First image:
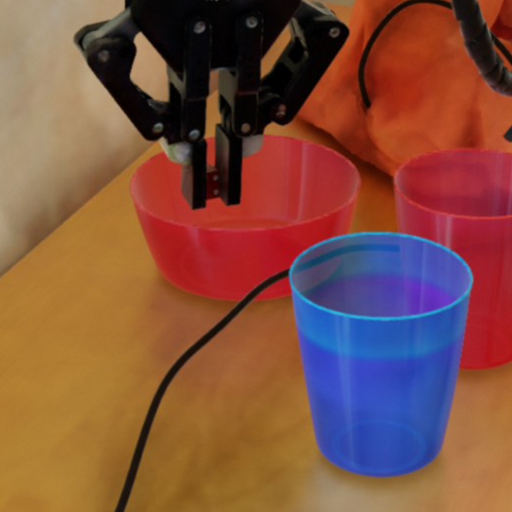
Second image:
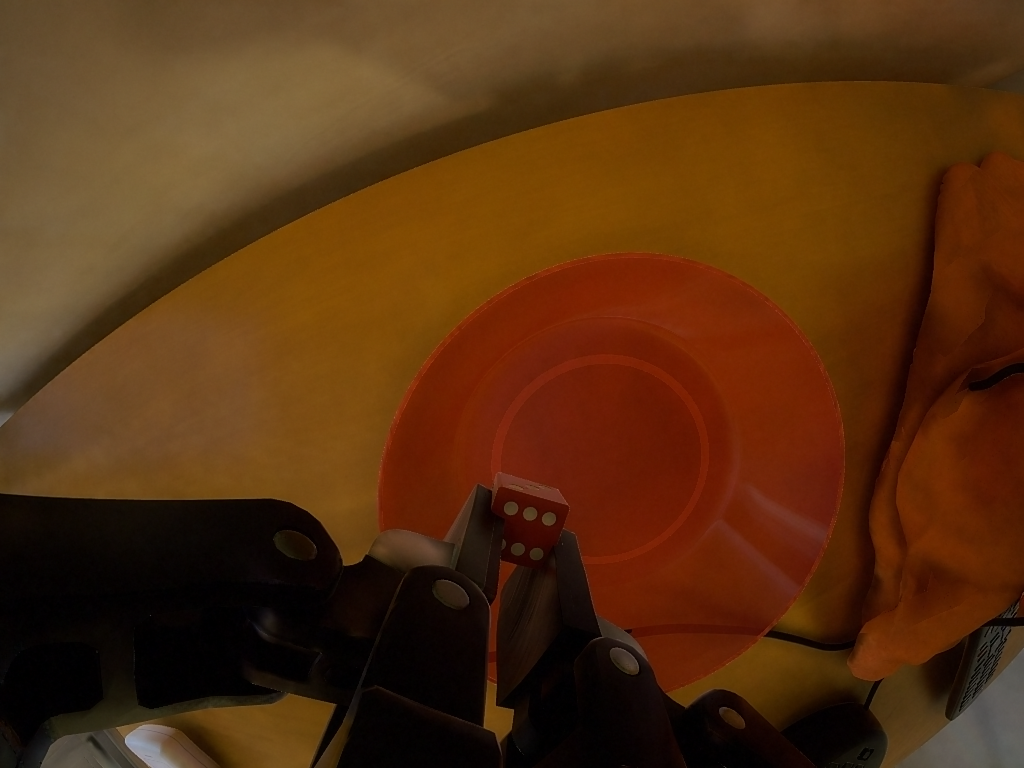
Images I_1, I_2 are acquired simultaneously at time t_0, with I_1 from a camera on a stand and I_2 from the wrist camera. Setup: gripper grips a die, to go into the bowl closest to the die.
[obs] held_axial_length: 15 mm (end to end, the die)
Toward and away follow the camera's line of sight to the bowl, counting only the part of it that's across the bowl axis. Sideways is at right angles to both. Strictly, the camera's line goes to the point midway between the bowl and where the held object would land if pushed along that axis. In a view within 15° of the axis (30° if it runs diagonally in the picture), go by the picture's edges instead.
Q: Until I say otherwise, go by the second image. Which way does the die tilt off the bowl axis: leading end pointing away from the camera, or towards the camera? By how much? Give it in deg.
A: Away, 2.8°
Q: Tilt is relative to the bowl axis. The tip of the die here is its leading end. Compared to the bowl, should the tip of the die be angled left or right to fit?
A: Right.
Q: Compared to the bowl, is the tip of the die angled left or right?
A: Left.
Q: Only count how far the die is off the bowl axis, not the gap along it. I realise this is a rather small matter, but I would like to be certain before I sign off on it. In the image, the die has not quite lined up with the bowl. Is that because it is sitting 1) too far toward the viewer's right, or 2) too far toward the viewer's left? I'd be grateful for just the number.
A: 2
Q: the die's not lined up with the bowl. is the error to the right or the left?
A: to the left
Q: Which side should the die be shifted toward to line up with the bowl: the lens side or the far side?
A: the far side
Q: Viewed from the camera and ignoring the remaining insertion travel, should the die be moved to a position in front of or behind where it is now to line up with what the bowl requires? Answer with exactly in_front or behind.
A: behind
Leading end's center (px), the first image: (203, 195)
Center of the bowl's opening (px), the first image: (244, 181)
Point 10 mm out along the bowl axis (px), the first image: (244, 164)
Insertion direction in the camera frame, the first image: [0.00, 0.92, 0.39]
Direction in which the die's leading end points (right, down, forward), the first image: [0.02, 0.95, 0.31]
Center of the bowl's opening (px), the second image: (639, 516)
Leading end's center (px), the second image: (518, 510)
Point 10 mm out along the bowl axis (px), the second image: (651, 533)
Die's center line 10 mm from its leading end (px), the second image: (522, 524)
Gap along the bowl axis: 1.1 mm
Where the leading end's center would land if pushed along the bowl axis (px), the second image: (518, 508)
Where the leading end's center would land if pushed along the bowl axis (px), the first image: (203, 197)
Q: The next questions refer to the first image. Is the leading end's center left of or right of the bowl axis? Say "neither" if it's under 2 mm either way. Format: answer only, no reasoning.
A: Left
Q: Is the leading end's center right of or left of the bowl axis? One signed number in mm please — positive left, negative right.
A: 21.3
